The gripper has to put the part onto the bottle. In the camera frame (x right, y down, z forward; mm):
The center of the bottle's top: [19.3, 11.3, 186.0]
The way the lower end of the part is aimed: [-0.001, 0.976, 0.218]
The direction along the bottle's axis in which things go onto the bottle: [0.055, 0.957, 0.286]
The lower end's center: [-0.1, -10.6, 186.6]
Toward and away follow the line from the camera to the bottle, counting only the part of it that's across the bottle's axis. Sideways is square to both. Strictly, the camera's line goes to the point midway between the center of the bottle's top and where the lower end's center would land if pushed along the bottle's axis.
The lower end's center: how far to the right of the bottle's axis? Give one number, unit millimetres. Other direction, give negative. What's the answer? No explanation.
-19
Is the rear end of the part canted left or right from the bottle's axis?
right
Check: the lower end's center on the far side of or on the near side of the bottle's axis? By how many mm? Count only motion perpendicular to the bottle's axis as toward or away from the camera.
6 mm to the far side
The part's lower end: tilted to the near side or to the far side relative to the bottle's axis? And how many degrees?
4 deg to the near side
